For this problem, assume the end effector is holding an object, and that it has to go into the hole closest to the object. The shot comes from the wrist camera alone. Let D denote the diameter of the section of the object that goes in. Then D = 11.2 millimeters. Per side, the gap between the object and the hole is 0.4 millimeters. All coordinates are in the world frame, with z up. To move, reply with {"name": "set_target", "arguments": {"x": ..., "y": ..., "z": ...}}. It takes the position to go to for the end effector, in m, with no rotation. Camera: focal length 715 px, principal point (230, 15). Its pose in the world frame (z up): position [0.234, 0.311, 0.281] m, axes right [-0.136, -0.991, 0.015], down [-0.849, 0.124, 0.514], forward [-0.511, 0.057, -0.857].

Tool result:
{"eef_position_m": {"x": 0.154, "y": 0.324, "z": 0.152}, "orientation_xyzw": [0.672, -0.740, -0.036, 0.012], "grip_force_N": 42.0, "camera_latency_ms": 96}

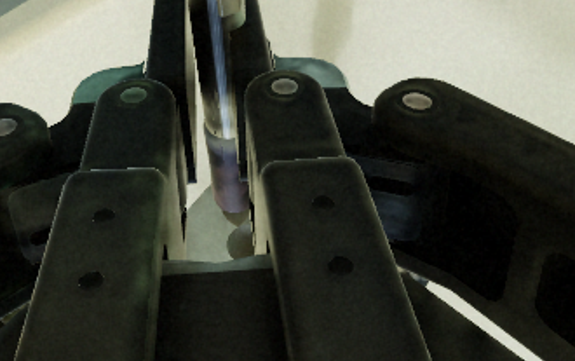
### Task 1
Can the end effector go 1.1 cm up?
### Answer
{"name": "set_target", "arguments": {"x": 0.154, "y": 0.324, "z": 0.163}}
